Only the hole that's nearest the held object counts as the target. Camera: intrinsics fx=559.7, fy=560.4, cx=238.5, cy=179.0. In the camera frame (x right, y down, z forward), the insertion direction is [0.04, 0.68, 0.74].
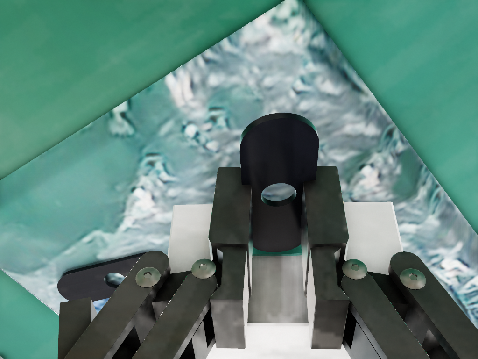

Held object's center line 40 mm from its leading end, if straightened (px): [280, 124]
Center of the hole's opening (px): [274, 245]
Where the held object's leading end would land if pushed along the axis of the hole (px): [277, 251]
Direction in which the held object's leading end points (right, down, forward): [0.04, 0.67, 0.74]
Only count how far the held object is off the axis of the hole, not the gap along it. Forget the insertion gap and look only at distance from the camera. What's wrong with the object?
Too close to the camera.
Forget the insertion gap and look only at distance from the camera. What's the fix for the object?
Move it away from the camera.
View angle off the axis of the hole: 35.9°
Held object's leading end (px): [277, 249]
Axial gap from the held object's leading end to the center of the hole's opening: 1.0 mm
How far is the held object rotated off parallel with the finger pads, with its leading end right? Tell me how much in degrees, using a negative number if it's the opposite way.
0.0
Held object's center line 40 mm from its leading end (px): [279, 125]
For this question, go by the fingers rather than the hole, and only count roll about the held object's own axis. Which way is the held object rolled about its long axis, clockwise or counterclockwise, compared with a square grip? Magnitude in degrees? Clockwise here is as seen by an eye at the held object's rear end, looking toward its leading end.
Counterclockwise, 5.6°
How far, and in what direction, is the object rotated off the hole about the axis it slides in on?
4.2 degrees counterclockwise
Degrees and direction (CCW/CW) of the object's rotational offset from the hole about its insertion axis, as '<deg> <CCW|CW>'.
4.2 CCW
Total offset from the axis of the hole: 2.0 mm
